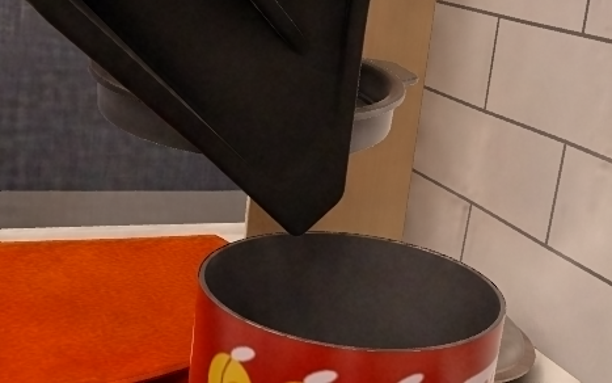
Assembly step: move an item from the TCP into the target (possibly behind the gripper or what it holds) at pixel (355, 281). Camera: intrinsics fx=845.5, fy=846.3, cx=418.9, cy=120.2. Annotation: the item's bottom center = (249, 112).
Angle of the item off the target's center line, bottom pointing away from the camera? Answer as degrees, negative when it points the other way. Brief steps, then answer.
Bottom at (249, 112)
10 mm back along its center line: (253, 67)
If it were straight, that would be at (254, 66)
The difference has a component of 0.9 px toward the camera
At about 0.72 px/mm, that's 0.9 / 0.72 = 1.2 mm
Its tail end leans asin(1.2 / 10) = 7° that way, so its bottom points away from the camera
So: 7
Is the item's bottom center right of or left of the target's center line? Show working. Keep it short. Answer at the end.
Bottom at (249, 112), target at (355, 281)
Gap along the axis ≈ 31.3 mm
Pushed straight in, it lands at (234, 250)
Its miss has a component of 123.9 px left
Scale that way ≈ 4.65 px/mm
Offset = 123.9 / 4.65 = 26.6 mm
So: Left
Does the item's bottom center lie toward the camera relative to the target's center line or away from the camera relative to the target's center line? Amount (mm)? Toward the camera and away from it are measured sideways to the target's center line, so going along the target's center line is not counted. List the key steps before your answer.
Bottom at (249, 112), target at (355, 281)
Gap along the axis ≈ 31.3 mm
Pushed straight in, it lands at (234, 250)
Its miss has a component of 19.2 px away from the camera
Scale that way ≈ 1.64 px/mm
Offset = 19.2 / 1.64 = 11.7 mm
So: Away, 11.7 mm
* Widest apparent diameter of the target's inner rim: 296 px
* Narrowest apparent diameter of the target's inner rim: 110 px
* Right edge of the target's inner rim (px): (498, 295)
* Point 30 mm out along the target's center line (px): (373, 144)
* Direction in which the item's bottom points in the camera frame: [-0.14, 0.95, 0.29]
